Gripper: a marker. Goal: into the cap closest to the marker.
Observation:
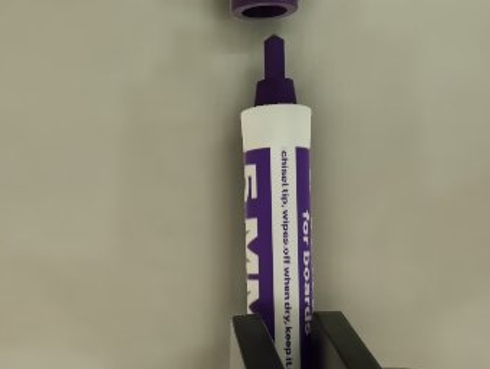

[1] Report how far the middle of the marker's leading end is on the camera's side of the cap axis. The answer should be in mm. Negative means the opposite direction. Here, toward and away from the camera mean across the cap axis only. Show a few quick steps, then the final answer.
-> Leading end at [273, 33], cap at [264, 11]
Gap along the axis ≈ 5.7 mm
Pushed straight in, it lands at [273, 9]
Its miss has a component of 1.7 px toward the camera
Scale that way ≈ 1.12 px/mm
Offset = 1.7 / 1.12 = 1.5 mm
Answer: +1.5

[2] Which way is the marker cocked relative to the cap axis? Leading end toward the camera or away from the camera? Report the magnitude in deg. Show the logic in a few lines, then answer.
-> If it were straight, the marker would be seen about 77° from end-on
It's seen about 73° from end-on
Its tail end leans 77 - 73 = 4° toward the camera, so its leading end points away from the camera
Answer: Away, 4 degrees

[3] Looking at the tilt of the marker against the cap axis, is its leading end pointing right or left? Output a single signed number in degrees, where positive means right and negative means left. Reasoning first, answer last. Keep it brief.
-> Leading end at [273, 33]
50 mm back along its center line: [278, 236]
If it were straight, that would be at [274, 236]
The difference has a component of 3.9 px right
At about 4.04 px/mm, that's 3.9 / 4.04 = 1.0 mm
Its tail end leans asin(1.0 / 50) = 1° that way, so its leading end points left
Answer: -1

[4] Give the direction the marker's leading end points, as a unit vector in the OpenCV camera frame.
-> [-0.03, -1.00, -0.02]

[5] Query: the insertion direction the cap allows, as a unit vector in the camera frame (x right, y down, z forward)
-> [-0.02, -1.00, -0.10]

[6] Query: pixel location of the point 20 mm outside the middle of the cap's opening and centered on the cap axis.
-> [264, 94]
